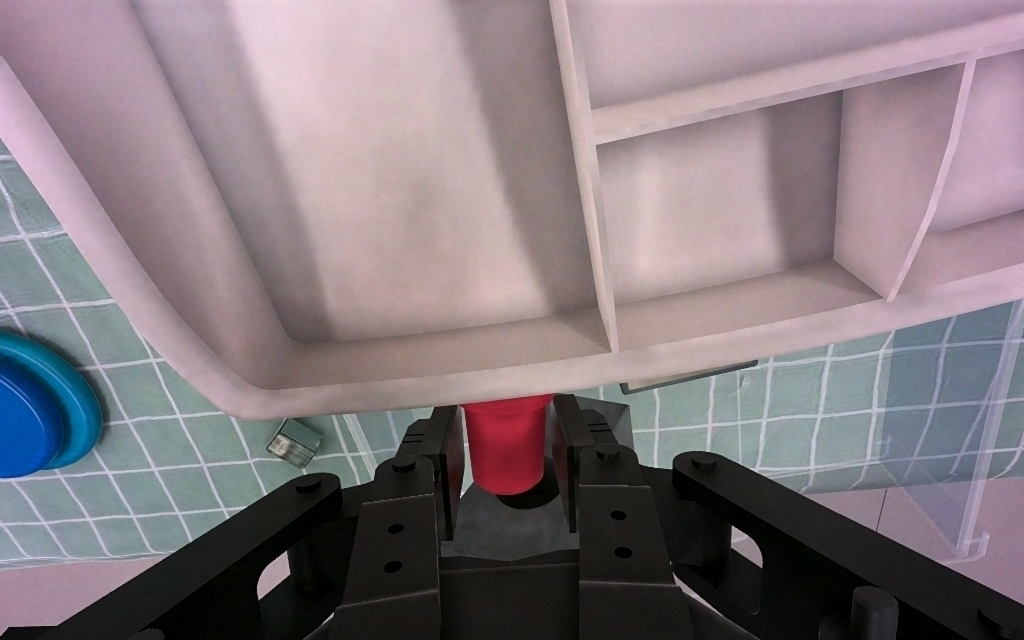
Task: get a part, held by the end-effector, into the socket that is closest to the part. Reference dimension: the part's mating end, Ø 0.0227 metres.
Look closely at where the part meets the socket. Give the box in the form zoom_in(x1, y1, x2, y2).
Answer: zoom_in(390, 360, 670, 640)
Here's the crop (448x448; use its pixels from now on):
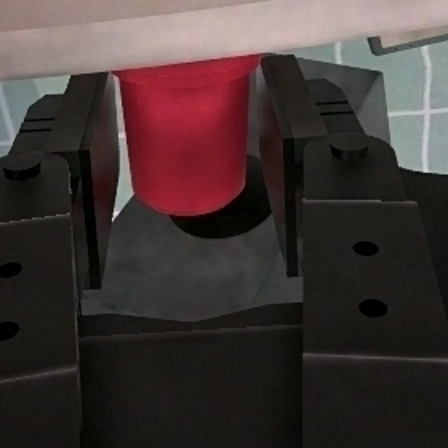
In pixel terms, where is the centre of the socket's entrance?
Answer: (223, 193)
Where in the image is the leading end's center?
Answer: (188, 191)
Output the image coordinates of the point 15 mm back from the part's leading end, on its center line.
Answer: (185, 115)
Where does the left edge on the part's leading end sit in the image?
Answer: (135, 196)
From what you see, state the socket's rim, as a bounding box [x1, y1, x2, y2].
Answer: [166, 152, 281, 238]
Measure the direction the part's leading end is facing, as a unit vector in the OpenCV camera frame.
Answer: [0.03, 0.98, 0.21]
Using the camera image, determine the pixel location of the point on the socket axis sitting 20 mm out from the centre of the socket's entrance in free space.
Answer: (205, 117)
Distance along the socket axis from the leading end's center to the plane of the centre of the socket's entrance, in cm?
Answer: 1.52 cm
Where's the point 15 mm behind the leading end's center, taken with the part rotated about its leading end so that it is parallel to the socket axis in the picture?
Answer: (172, 128)
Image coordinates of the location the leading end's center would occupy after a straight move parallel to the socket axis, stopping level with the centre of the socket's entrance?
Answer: (204, 250)
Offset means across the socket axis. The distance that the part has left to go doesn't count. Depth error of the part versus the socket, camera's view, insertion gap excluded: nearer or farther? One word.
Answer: nearer
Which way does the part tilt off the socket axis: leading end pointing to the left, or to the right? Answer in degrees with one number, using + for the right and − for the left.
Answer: -11
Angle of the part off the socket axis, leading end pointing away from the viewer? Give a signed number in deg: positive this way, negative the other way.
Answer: -14
